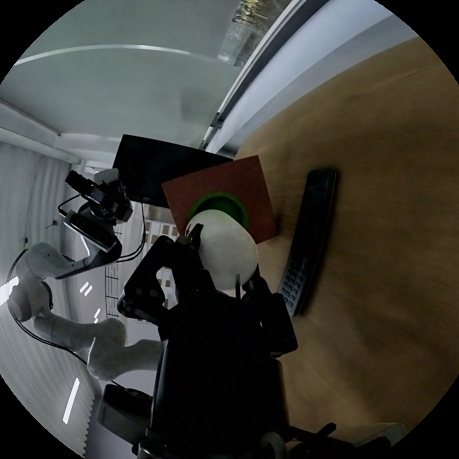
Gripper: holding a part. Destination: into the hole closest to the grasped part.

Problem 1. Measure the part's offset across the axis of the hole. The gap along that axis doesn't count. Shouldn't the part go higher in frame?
Yes
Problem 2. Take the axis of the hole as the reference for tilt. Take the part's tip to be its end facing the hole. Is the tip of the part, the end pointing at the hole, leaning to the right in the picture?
Yes
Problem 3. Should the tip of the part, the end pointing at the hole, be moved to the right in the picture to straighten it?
No
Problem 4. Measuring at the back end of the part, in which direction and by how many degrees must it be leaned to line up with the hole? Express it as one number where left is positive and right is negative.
-2°
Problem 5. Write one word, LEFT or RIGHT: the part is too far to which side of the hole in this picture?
LEFT
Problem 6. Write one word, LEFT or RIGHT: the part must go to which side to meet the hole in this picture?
RIGHT
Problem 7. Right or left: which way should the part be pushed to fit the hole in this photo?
It should be pushed to the right.
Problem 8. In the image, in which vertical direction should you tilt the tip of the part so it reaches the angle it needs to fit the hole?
Down
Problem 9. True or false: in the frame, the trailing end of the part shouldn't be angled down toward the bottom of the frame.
True
